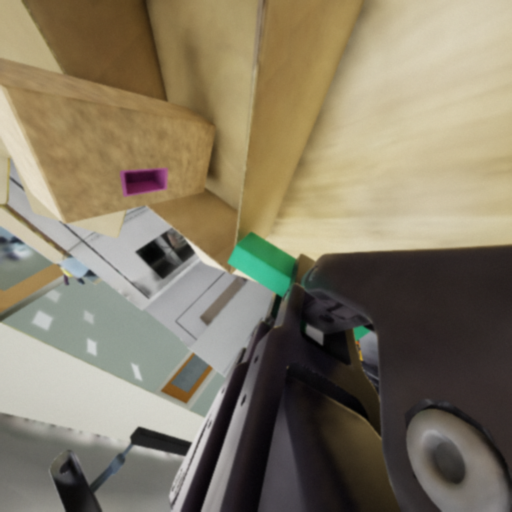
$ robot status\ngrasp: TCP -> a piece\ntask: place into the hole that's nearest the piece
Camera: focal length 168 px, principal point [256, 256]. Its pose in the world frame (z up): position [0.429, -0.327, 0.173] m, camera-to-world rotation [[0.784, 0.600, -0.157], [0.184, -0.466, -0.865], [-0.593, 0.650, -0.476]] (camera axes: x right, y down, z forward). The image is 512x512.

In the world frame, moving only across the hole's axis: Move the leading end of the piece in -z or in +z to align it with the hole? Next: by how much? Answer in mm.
3.8 mm +z

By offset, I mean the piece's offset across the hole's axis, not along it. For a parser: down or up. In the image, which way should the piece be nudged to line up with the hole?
down

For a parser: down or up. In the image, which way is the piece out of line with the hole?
up

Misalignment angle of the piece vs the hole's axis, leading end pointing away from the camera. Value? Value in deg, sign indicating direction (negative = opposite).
-7

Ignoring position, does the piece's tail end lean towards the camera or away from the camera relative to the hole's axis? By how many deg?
7° away

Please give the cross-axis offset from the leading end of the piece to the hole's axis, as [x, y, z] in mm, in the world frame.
[0.0, -1.7, 3.8]

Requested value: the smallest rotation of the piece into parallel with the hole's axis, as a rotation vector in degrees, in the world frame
[0, -8, 3]

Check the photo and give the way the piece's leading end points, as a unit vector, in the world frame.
[-0.99, 0.06, 0.15]

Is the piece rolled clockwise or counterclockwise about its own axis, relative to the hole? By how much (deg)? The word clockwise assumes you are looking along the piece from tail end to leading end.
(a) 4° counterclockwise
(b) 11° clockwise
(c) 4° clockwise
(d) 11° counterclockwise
b

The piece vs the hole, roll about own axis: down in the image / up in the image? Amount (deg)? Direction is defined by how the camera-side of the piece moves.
11° up

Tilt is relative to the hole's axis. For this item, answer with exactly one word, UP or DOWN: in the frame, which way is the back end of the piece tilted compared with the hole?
UP

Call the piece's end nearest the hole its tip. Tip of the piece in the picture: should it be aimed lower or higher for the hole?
higher

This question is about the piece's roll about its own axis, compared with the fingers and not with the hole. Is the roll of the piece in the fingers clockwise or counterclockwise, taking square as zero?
clockwise
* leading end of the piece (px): [239, 245]
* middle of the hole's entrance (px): [146, 181]
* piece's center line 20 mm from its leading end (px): [265, 261]
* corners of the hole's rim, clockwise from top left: [124, 172], [165, 169], [164, 188], [127, 194]
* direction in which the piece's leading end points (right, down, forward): [-0.85, -0.53, 0.03]
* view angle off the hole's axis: 43°
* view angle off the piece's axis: 82°
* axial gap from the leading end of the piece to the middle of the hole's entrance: 86.1 mm
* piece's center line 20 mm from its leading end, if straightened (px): [263, 264]
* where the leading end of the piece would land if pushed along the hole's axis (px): [150, 177]
